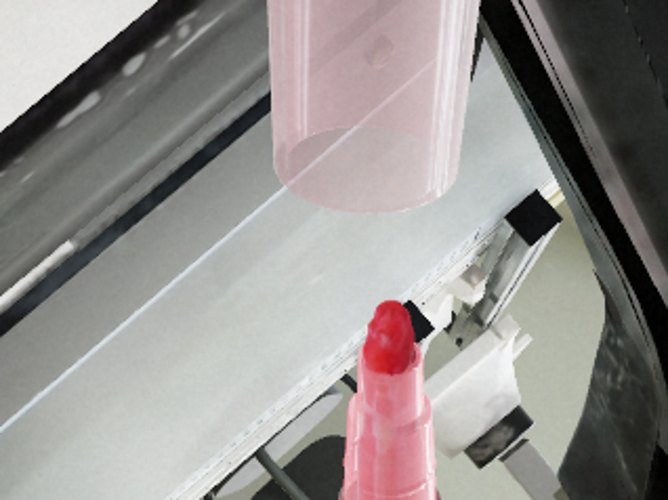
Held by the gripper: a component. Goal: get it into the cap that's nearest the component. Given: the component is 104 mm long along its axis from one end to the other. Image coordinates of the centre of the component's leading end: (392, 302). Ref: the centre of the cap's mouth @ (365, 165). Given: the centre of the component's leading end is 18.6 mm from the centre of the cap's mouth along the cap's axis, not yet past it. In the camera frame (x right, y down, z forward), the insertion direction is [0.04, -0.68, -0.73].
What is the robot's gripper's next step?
Tilt the component's back end 3° to the left, pivoting on its leading end. Shift the component 3 mm to the left and 10 mm nearer to the camera. Then push it straight in.

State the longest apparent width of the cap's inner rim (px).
157

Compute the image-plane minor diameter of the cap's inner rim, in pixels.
80

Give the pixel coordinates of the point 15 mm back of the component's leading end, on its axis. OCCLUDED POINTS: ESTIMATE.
(391, 426)

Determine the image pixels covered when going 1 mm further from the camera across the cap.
7.4

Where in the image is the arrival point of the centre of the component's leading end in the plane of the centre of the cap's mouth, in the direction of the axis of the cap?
(407, 99)
